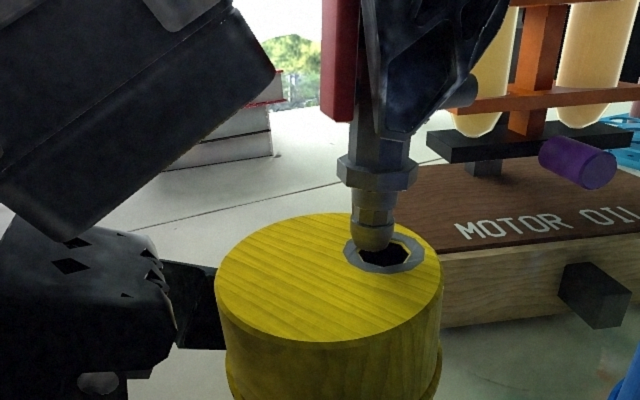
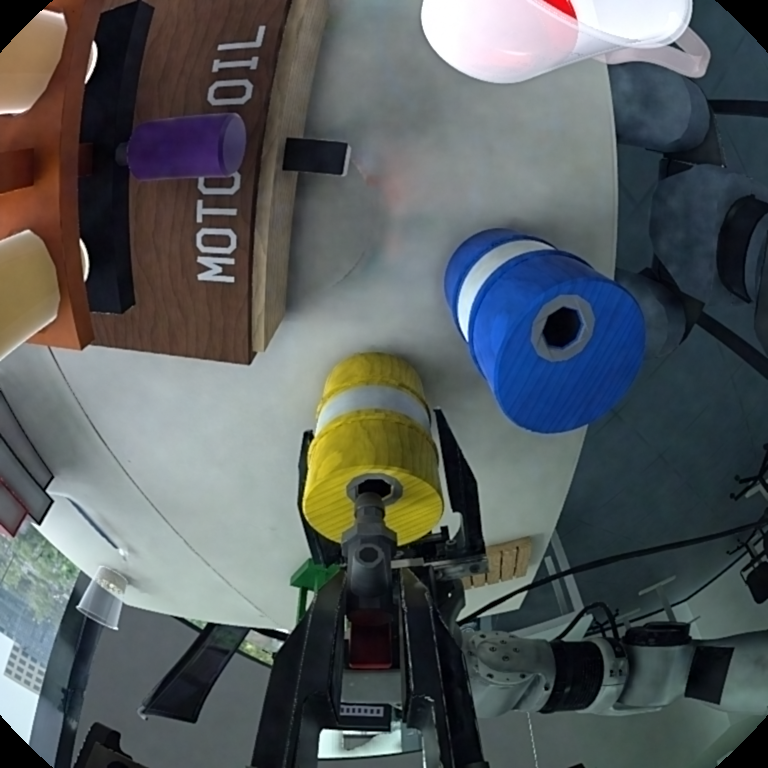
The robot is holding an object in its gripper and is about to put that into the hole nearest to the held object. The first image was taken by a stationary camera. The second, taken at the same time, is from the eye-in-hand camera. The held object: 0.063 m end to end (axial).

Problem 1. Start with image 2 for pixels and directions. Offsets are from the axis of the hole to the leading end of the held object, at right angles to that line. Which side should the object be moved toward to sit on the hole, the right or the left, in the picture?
right
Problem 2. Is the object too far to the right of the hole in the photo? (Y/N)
N
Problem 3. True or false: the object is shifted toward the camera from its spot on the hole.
False
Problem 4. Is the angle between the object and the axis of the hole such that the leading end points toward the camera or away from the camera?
away
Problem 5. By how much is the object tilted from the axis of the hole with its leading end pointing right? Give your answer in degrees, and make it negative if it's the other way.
0
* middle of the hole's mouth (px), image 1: (383, 250)
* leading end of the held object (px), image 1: (370, 243)
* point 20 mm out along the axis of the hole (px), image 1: (384, 183)
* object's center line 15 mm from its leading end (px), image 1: (374, 193)
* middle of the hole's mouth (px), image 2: (374, 491)
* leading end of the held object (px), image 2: (369, 499)
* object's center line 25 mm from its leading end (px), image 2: (369, 552)
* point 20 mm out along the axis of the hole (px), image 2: (375, 534)
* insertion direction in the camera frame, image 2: [-0.03, -0.55, 0.83]
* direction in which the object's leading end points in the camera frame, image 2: [-0.03, -0.48, 0.88]
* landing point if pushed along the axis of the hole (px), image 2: (369, 496)
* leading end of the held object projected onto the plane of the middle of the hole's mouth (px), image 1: (370, 248)
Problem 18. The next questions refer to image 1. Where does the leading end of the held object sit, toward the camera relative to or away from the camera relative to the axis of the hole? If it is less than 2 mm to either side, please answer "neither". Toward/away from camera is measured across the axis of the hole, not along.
neither
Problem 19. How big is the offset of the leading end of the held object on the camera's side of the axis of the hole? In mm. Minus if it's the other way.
-0.6
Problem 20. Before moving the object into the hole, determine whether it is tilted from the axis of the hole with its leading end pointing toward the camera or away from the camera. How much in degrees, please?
2 deg toward
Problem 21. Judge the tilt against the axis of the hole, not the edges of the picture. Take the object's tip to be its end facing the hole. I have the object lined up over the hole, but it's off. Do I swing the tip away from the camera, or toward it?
Away from the camera.
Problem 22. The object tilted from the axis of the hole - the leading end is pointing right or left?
left
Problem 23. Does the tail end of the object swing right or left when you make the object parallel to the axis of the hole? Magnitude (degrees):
4 deg left
